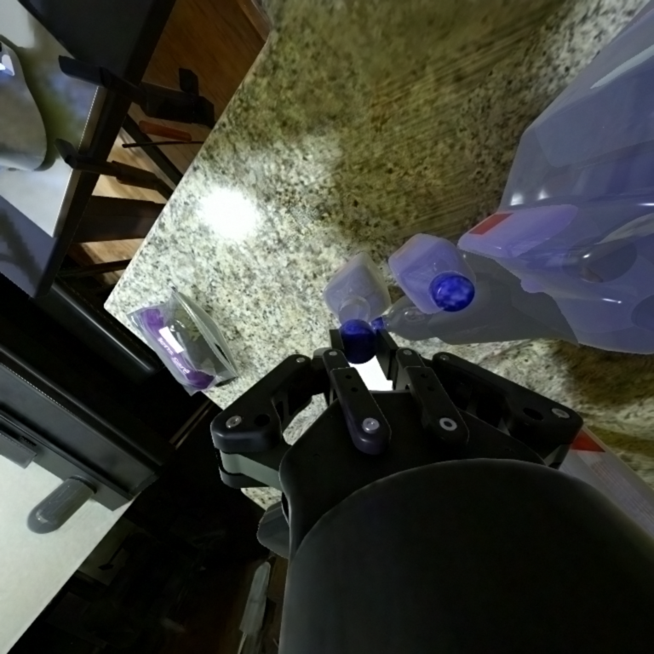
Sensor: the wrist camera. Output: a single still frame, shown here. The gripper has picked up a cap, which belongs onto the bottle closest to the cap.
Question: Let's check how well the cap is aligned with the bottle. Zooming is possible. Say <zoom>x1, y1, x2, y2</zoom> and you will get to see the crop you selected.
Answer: <zoom>320, 270, 420, 370</zoom>
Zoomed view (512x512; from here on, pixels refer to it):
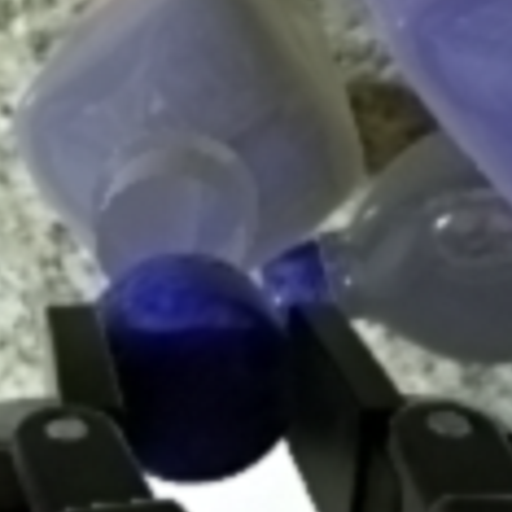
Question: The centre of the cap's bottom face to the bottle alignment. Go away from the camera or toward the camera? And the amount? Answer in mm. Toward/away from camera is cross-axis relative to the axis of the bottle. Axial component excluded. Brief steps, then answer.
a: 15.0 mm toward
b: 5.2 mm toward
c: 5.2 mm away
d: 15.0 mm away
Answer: Leading end at (179, 344), bottle at (169, 245)
Gap along the axis ≈ 26.9 mm
Pushed straight on, it lands at (186, 274)
Its miss has a component of 27.1 px away from the camera
Scale that way ≈ 5.25 px/mm
Offset = 27.1 / 5.25 = 5.2 mm
So: b
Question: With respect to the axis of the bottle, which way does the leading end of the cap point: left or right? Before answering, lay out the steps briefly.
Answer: Leading end at (179, 344)
10 mm back along its center line: (189, 373)
If it were straight, that would be at (176, 375)
The difference has a component of 12.7 px right
At about 6.85 px/mm, that's 12.7 / 6.85 = 1.9 mm
Its rear end leans asin(1.9 / 10) = 11° that way, so its leading end points left
So: Left
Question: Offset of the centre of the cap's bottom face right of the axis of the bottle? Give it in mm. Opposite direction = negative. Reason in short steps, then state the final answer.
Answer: Leading end at (179, 344), bottle at (169, 245)
Gap along the axis ≈ 26.9 mm
Pushed straight on, it lands at (186, 274)
Its miss has a component of 20.7 px right
Scale that way ≈ 5.74 px/mm
Offset = 20.7 / 5.74 = 3.6 mm
So: 3.6
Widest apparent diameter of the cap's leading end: 199 px
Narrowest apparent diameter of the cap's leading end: 176 px
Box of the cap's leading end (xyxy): [81, 252, 277, 430]
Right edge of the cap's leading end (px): (277, 348)
